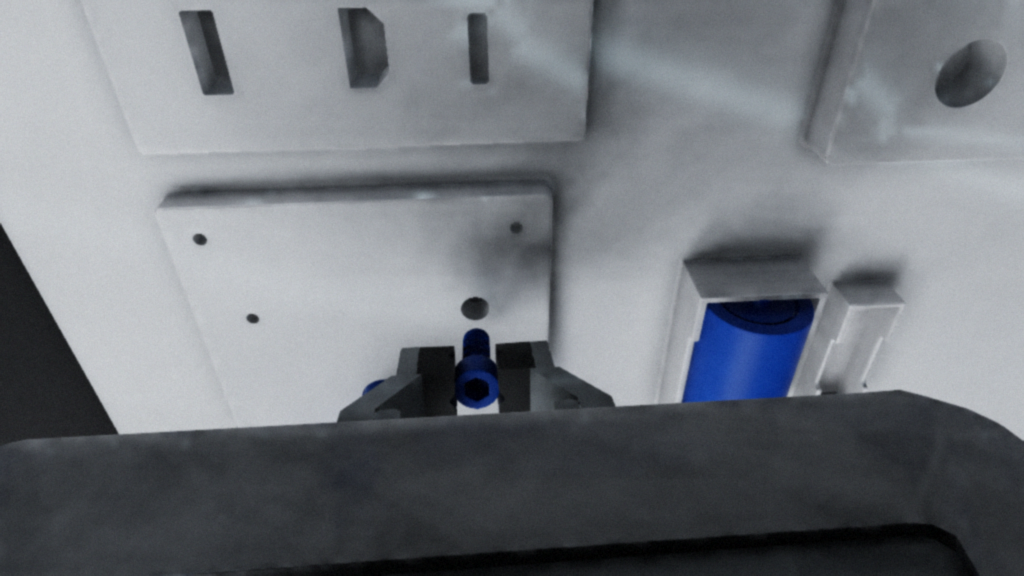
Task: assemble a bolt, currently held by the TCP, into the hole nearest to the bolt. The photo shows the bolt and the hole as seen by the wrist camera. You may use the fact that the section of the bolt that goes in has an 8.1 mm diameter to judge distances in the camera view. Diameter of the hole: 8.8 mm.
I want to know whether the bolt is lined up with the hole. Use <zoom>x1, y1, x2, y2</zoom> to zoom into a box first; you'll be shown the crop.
<zoom>380, 250, 580, 450</zoom>
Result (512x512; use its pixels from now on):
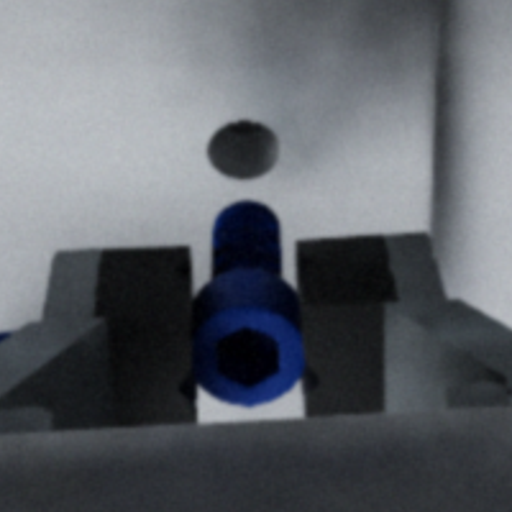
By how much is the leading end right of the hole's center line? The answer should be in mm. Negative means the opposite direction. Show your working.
Leading end at (246, 227), hole at (244, 151)
Gap along the axis ≈ 9.4 mm
Pushed straight in, it lands at (245, 178)
Its miss has a component of 0.6 px right
Scale that way ≈ 8.06 px/mm
Offset = 0.6 / 8.06 = 0.1 mm
Final answer: 0.1
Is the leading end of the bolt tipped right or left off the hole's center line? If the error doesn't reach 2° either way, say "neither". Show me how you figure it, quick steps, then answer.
Leading end at (246, 227)
20 mm back along its center line: (247, 315)
If it were straight, that would be at (248, 346)
The difference has a component of 0.6 px left
At about 9.12 px/mm, that's 0.6 / 9.12 = 0.1 mm
Its back end leans asin(0.1 / 20) = 0° that way
Final answer: neither
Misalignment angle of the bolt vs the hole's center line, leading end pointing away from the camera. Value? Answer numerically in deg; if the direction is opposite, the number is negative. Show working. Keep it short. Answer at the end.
If it were straight, the bolt would be seen about 41° from end-on
It's seen about 29° from end-on
Its back end leans 41 - 29 = 12° closer to the camera, so its leading end points farther from the camera
Final answer: 12
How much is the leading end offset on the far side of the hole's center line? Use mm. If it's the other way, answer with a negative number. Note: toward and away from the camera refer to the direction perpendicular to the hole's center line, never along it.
4.4
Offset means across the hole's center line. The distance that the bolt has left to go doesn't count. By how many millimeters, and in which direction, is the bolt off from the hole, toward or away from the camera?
4.4 mm away from the camera
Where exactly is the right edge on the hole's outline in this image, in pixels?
(280, 150)
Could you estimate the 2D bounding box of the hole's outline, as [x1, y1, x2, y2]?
[208, 122, 280, 179]
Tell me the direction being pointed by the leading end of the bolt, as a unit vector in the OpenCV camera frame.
[-0.06, -0.41, 0.91]
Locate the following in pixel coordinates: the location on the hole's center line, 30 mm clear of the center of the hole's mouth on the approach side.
(247, 321)
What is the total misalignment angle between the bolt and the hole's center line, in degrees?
12
